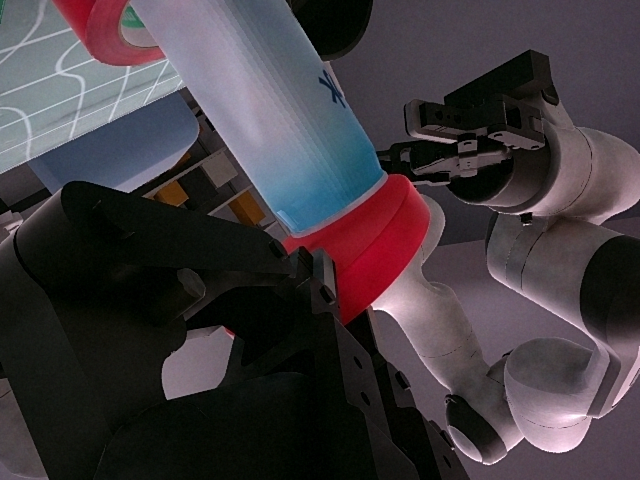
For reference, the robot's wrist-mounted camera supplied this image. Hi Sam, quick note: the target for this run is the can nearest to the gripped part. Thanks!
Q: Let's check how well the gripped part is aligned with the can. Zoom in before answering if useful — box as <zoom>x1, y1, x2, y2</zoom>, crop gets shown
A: <zoom>170, 60, 510, 400</zoom>
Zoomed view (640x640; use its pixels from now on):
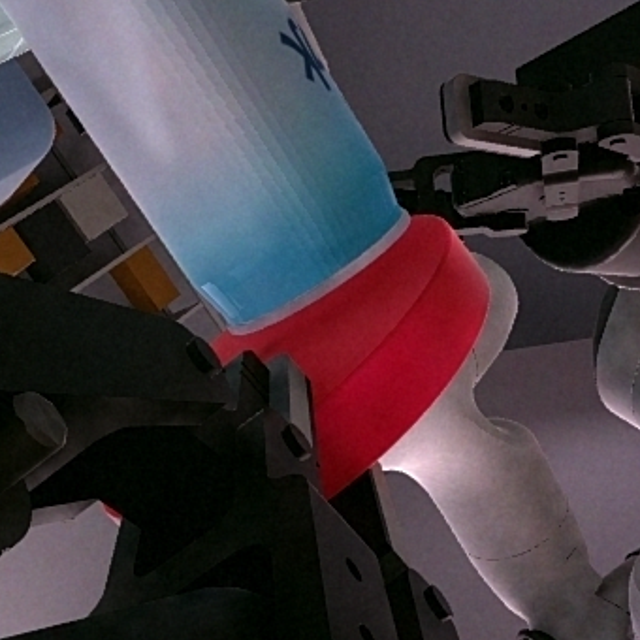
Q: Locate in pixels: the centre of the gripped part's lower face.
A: (266, 352)
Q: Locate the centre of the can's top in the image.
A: (318, 274)
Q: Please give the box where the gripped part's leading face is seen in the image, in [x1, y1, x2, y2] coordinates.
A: [99, 213, 449, 516]
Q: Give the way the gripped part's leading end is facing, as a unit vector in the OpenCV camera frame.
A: [-0.62, -0.74, -0.25]
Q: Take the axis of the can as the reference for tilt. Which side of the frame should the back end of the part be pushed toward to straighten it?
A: Left
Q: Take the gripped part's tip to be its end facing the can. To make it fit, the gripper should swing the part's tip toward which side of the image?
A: Right
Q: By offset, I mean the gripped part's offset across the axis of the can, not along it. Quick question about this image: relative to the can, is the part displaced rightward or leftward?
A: It's displaced leftward.
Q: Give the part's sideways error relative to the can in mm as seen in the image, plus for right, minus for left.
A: -19.8 mm
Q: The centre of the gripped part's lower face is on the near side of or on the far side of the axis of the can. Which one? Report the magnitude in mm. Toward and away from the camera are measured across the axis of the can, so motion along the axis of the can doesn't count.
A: Unclear from this view: somewhere between 12.0 mm to the near side and 1.0 mm to the near side. I'd look again from closer, or from another side.
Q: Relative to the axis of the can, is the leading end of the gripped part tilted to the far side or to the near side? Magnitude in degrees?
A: near side, 3°
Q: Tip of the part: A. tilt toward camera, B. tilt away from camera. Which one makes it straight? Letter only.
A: B
